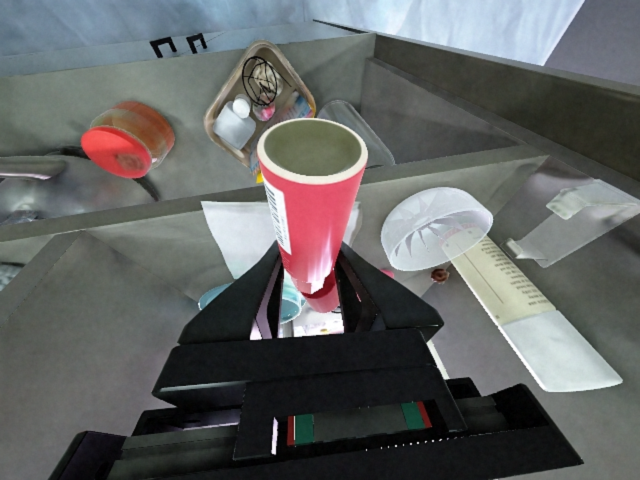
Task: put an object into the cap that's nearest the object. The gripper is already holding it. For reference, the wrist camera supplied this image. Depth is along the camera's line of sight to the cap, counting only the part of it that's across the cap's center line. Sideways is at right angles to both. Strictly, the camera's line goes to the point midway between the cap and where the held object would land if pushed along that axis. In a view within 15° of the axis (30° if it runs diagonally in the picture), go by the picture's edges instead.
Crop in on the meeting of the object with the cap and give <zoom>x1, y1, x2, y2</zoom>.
<zoom>200, 190, 360, 350</zoom>
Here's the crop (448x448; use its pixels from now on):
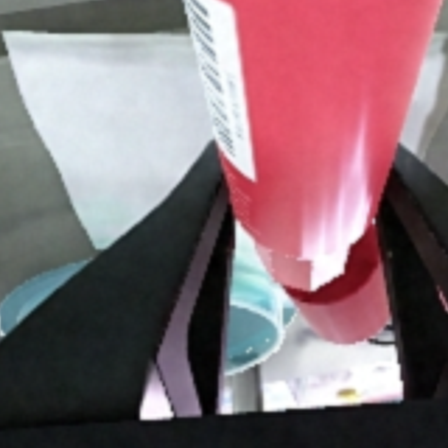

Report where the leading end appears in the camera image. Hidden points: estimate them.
(303,244)

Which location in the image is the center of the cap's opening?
(326,250)

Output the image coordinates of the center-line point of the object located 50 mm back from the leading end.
(306,159)

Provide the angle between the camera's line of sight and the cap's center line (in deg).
31°

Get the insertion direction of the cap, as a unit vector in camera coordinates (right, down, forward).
[0.21, 0.62, 0.75]

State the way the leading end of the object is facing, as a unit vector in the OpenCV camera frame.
[-0.06, 0.54, 0.84]

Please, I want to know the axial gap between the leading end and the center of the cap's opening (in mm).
5.4 mm

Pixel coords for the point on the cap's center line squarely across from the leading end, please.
(322,242)

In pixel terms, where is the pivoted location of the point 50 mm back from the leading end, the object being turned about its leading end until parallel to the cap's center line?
(247,139)

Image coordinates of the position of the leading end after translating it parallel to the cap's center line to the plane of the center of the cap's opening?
(308,252)

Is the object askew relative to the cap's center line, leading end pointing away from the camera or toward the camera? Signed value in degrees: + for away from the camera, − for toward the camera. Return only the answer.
14

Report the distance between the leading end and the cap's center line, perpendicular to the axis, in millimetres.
5.5 mm
